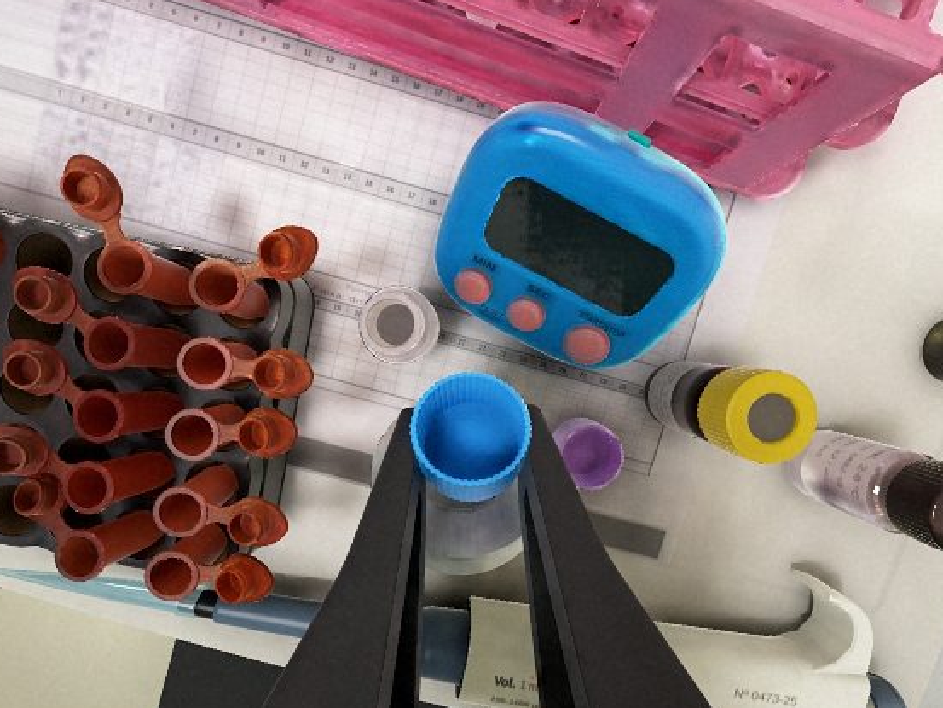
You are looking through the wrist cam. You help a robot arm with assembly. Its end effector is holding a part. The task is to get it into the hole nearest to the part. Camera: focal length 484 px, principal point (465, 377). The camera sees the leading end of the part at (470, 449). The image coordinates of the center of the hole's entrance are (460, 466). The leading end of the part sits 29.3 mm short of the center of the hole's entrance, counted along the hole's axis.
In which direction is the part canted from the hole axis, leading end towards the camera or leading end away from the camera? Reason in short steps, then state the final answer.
Leading end at (470, 449)
10 mm back along its center line: (470, 433)
If it were straight, that would be at (471, 423)
The difference has a component of 9.9 px towards the camera
At about 4.74 px/mm, that's 9.9 / 4.74 = 2.1 mm
Its tail end leans asin(2.1 / 10) = 12° that way, so its leading end points away from the camera
=> away
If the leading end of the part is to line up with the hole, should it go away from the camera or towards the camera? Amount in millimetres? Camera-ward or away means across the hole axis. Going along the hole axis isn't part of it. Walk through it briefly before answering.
Leading end at (470, 449), hole at (460, 466)
Gap along the axis ≈ 29.3 mm
Pushed straight in, it lands at (470, 506)
Its miss has a component of 39.8 px towards the camera
Scale that way ≈ 3.67 px/mm
Offset = 39.8 / 3.67 = 10.8 mm
=> away, 10.8 mm
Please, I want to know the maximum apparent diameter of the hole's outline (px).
91 px
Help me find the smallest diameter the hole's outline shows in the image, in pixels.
83 px
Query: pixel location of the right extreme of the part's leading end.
(524, 448)
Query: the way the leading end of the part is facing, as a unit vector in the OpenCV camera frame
[0.01, 0.42, 0.91]
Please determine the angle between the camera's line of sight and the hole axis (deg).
26 deg
